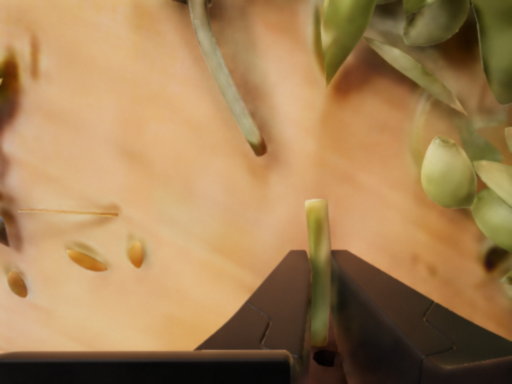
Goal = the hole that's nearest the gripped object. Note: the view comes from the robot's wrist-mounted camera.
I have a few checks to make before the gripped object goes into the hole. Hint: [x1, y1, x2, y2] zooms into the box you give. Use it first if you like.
[190, 174, 400, 384]
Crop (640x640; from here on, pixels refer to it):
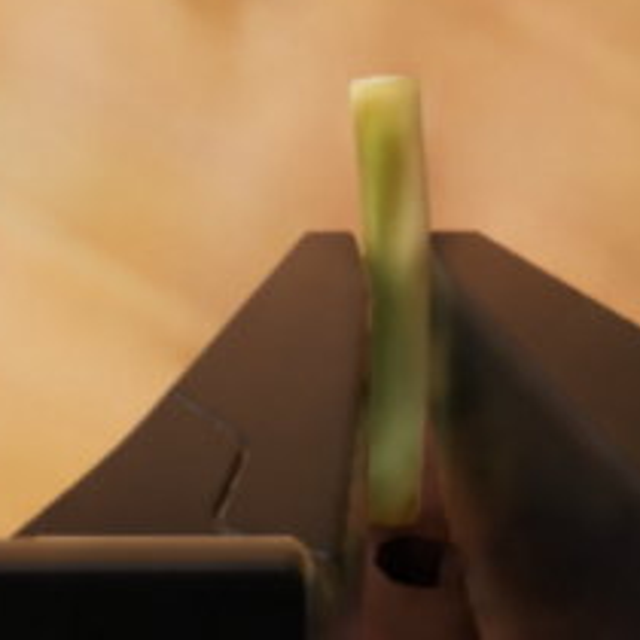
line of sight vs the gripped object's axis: 66 degrees
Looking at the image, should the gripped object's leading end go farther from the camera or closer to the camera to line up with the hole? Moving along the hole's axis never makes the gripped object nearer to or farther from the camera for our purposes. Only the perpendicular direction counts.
closer
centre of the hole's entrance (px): (417, 561)
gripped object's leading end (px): (386, 513)
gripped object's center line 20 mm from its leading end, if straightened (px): (409, 285)
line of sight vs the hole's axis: 53 degrees
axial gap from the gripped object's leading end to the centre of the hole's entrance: 1.7 mm
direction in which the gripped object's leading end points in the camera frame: [0.01, 1.00, 0.09]
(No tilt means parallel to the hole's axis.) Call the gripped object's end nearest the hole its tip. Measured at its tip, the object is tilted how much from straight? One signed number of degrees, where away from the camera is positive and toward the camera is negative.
-11°
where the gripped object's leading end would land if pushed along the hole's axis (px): (384, 531)
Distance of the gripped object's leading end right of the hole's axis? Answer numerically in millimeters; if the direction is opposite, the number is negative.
-2.8
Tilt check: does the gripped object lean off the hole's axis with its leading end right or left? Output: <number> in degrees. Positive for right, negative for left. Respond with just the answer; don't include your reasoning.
6
